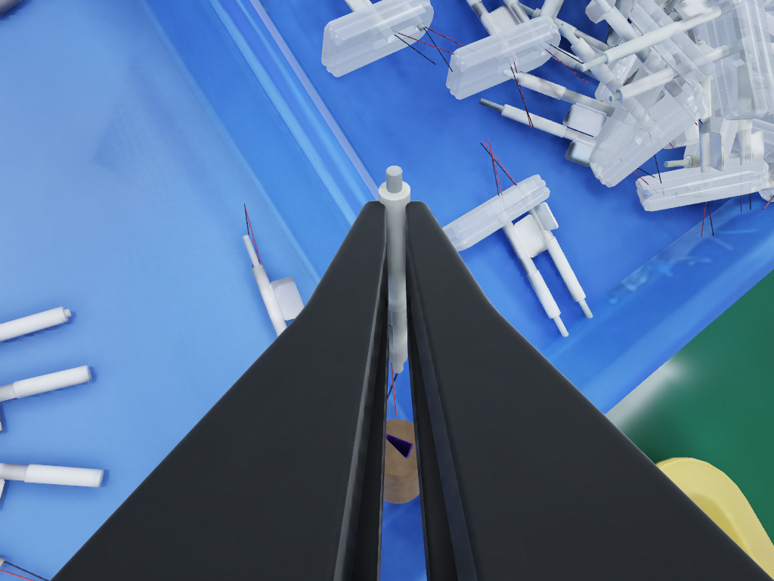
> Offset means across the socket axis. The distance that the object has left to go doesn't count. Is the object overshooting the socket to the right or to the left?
left
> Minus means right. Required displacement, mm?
-1.6 mm
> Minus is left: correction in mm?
1.6 mm
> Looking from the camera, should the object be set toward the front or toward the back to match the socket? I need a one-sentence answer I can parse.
It should be set toward the front.
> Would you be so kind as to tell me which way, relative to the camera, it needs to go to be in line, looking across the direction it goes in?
Toward the camera
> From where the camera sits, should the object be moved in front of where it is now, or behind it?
in front
